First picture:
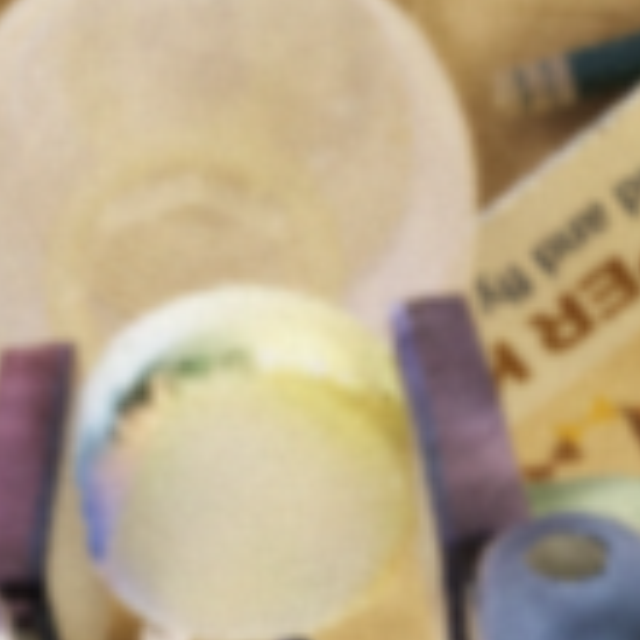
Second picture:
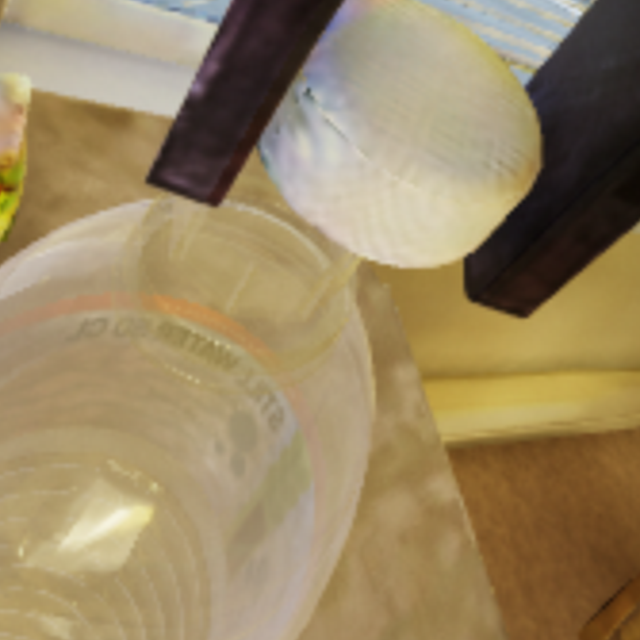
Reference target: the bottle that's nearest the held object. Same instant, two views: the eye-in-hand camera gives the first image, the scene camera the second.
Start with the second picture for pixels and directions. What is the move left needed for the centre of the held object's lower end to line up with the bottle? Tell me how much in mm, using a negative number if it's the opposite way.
+6.1
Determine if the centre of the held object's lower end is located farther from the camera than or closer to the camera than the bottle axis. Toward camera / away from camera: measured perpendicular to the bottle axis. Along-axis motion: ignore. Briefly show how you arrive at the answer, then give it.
The second picture: leading end at [384, 144], bottle at [286, 203]
The first picture: leading end at [245, 440], bottle at [189, 312]
Let g be the gap along the axis, d the offset away from the second picture's camera, and s the offset to the right in the second picture
s ≈ 6.1 mm
In the second picture it looks 9.9 mm out along the axis: 0.8 g + 0.61 d - 0.03 s = 9.9
In the first picture it looks 10.1 mm out along the axis: 0.26 g - 0.97 d = 10.1
Solving: g = 17.1 mm, d = -5.8 mm
=> Closer
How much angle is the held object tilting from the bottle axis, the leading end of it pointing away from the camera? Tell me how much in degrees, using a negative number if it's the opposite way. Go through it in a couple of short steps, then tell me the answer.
If it were straight, the held object would be seen about 61° from end-on
It's seen about 49° from end-on
Its tail end leans 61 - 49 = 12° closer to the camera, so its leading end points farther from the camera
=> +12
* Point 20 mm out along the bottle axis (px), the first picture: [181, 375]
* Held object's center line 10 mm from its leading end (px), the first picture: [249, 506]
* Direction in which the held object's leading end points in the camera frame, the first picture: [0.00, -0.45, 0.89]
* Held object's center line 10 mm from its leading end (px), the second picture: [430, 82]
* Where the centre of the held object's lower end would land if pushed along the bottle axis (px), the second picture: [313, 256]
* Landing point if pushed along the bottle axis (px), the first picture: [246, 380]
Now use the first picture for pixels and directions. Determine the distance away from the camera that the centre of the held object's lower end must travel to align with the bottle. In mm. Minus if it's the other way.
-6.2
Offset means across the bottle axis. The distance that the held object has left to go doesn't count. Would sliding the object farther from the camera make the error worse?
Yes
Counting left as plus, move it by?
5.7 mm
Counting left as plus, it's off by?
-5.7 mm
